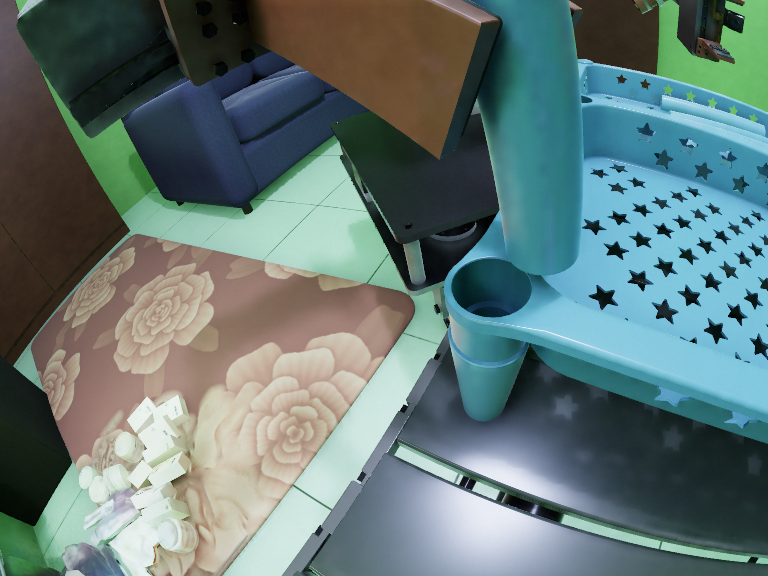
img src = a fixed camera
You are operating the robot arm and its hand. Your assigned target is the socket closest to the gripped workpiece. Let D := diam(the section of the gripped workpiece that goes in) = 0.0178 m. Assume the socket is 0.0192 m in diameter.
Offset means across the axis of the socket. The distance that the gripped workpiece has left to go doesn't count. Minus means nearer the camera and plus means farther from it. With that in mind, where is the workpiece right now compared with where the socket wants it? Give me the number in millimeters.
+6.2 mm
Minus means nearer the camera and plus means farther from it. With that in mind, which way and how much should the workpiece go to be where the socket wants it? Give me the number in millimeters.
-6.2 mm
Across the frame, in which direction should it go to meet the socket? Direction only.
left
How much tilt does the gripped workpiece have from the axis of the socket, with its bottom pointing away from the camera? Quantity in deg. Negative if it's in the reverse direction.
0
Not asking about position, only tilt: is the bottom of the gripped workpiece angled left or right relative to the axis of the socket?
right
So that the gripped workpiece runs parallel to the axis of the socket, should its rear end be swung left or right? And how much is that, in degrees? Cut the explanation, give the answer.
right, 7°
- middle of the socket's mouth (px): (491, 284)
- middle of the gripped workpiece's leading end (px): (542, 252)
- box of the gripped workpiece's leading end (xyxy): [506, 229, 579, 278]
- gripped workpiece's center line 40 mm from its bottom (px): (526, 78)
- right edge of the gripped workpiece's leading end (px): (579, 252)
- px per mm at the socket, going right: 4.1
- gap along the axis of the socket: 6.2 mm
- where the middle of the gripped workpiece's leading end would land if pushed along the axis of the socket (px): (540, 271)
